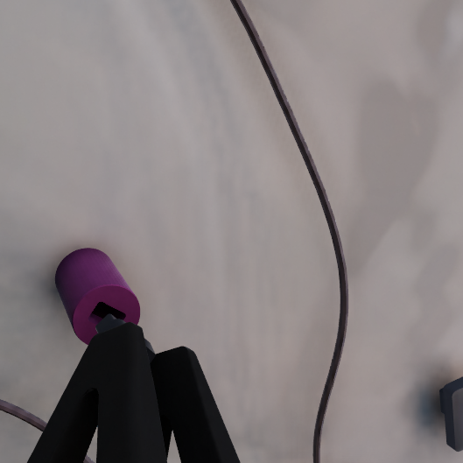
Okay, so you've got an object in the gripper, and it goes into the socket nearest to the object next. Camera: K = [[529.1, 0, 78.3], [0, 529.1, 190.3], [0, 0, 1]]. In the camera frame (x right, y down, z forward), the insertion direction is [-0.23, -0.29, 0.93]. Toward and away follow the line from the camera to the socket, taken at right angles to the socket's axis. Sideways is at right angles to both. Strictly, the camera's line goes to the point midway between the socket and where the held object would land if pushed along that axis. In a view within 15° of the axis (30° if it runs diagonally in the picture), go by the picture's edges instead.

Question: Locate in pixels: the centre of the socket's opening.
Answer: [107, 317]

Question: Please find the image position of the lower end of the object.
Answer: [112, 328]

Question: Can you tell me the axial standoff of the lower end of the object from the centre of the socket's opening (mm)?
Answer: 13.5 mm

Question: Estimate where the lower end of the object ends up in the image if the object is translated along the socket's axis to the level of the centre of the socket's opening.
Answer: [98, 303]

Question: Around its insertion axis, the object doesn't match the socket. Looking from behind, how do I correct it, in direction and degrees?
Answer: Counter-clockwise by 12°

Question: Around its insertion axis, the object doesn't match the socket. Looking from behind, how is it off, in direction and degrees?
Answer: Clockwise by 12°

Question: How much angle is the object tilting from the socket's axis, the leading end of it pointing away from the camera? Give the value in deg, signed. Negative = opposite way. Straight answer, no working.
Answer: -3

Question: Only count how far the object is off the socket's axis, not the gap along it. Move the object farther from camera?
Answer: Yes

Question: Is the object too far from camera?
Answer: No

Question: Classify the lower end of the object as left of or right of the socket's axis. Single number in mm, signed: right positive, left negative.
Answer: -0.2

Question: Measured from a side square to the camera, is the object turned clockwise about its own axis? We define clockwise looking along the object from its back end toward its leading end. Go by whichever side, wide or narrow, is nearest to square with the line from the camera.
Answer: no
